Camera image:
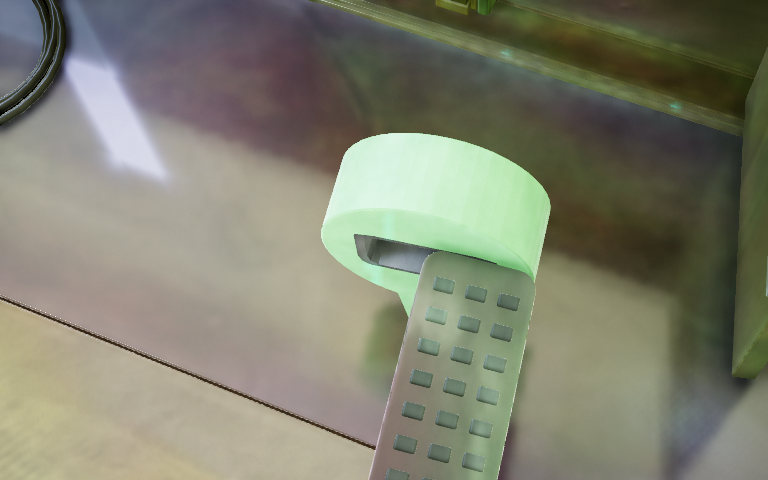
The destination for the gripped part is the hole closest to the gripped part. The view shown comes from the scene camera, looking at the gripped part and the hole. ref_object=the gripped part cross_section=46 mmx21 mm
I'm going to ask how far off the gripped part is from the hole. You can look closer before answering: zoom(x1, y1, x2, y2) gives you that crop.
zoom(290, 100, 670, 480)
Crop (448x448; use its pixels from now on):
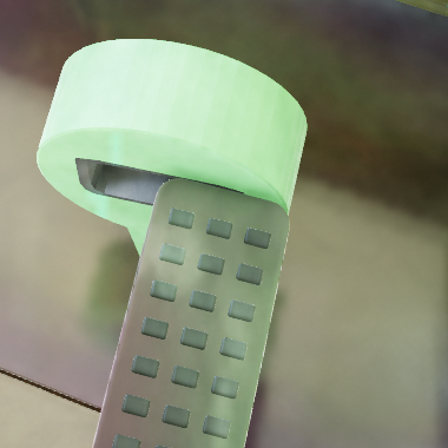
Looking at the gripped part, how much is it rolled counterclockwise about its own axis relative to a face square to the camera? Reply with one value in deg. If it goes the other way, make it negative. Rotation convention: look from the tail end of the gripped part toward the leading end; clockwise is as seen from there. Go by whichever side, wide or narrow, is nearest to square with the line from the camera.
-4
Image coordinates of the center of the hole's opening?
[160, 190]
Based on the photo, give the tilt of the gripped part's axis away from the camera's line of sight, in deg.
67
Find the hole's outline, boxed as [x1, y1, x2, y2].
[86, 160, 233, 220]
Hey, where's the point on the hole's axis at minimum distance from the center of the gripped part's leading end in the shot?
[159, 195]
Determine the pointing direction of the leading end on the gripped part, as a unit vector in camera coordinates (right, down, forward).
[0.24, -0.89, 0.40]
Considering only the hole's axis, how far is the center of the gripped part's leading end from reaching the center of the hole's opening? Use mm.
1.7 mm
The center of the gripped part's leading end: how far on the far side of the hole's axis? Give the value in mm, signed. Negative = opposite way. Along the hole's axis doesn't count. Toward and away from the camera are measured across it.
-11.5
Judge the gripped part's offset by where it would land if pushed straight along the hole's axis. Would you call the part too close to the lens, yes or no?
Yes
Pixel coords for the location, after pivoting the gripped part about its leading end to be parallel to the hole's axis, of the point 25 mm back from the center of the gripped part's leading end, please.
[208, 265]
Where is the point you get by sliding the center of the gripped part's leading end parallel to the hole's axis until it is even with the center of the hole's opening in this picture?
[225, 194]
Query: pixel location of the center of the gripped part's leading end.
[224, 198]
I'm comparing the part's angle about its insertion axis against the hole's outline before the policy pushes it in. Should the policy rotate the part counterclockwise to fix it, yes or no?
Yes.
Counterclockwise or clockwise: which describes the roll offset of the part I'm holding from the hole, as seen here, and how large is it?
Clockwise, 8°.
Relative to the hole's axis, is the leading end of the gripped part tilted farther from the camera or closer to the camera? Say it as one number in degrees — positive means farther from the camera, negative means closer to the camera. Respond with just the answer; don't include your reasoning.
1
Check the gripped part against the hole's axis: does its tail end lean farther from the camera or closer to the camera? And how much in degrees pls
1 degree closer
